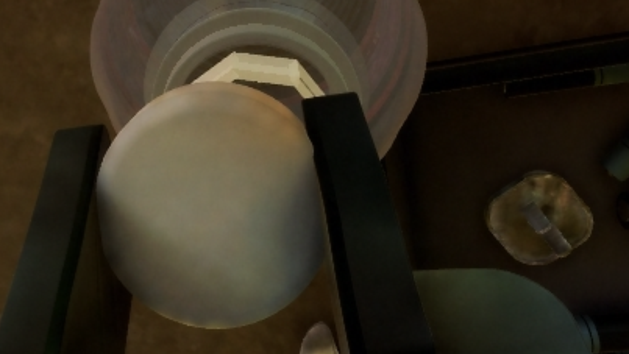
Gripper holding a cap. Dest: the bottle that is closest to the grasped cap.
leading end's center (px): (215, 190)
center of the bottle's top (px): (255, 146)
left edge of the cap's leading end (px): (107, 184)
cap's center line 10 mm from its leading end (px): (210, 211)
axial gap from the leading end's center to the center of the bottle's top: 7.3 mm
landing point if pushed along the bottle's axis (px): (217, 164)
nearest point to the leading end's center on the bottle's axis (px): (256, 171)

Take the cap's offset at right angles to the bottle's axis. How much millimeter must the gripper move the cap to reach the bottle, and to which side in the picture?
5.1 mm to the right

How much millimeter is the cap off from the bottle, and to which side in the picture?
5.1 mm to the left

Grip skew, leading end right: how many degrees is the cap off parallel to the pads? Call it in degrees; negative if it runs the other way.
-1

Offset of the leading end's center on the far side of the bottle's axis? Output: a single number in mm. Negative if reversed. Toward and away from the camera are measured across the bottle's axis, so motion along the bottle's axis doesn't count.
3.0

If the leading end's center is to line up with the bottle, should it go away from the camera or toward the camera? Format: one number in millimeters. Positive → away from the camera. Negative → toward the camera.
-3.0

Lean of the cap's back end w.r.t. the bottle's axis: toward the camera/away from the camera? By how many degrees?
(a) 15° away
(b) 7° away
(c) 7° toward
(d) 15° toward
d

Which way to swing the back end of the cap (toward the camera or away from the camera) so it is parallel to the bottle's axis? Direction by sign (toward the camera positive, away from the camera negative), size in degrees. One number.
-15
